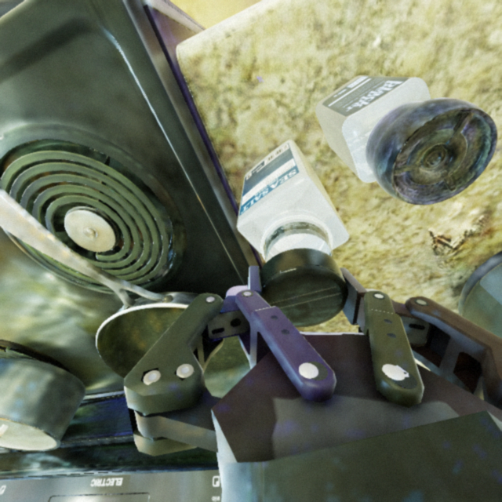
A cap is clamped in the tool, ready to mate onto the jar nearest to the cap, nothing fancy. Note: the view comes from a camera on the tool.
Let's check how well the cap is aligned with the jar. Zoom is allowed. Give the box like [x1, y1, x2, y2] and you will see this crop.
[230, 190, 360, 320]
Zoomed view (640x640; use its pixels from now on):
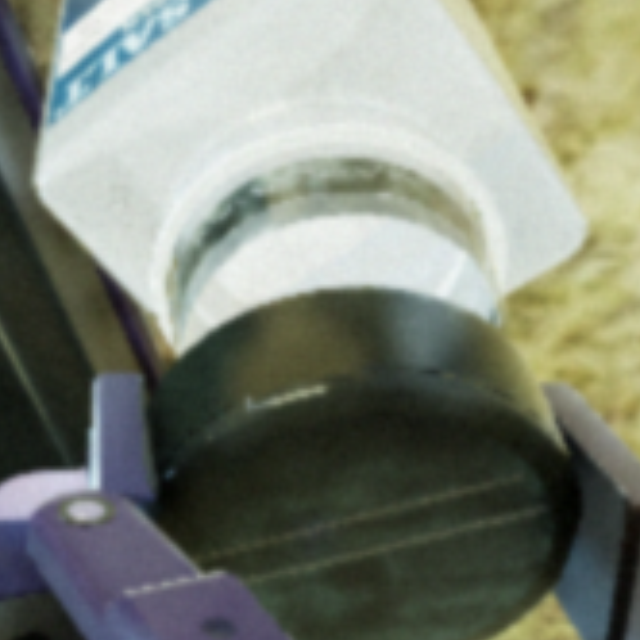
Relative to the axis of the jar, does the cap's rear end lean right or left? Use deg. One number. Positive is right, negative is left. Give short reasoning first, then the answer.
Leading end at [338, 442]
10 mm back along its center line: [348, 495]
If it were straight, that would be at [347, 495]
The difference has a component of 1.1 px right
At about 7.75 px/mm, that's 1.1 / 7.75 = 0.1 mm
Its rear end leans asin(0.1 / 10) = 1° that way, so its leading end points left
Answer: 1
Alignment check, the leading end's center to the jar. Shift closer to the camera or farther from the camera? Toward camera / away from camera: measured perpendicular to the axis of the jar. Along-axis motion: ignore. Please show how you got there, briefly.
Leading end at [338, 442], jar at [339, 344]
Gap along the axis ≈ 17.8 mm
Pushed straight on, it lands at [323, 359]
Its miss has a component of 11.9 px farther from the camera
Scale that way ≈ 5.14 px/mm
Offset = 11.9 / 5.14 = 2.3 mm
Answer: Closer
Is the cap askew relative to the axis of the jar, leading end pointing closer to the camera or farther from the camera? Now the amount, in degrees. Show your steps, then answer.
If it were straight, the cap would be seen about 44° from end-on
It's seen about 45° from end-on
Its rear end leans 45 - 44 = 1° farther from the camera, so its leading end points closer to the camera
Answer: Closer, 1°
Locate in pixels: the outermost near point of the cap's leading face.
[307, 287]
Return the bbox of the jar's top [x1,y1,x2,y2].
[175, 206, 509, 461]
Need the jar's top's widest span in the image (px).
336 px
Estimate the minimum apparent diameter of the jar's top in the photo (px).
253 px
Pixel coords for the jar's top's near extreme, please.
[314, 208]
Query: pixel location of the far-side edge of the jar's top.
[360, 460]
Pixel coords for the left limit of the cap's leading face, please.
[144, 475]
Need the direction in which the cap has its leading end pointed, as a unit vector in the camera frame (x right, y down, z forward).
[0.02, -0.61, 0.80]
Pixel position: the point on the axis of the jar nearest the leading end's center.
[355, 426]
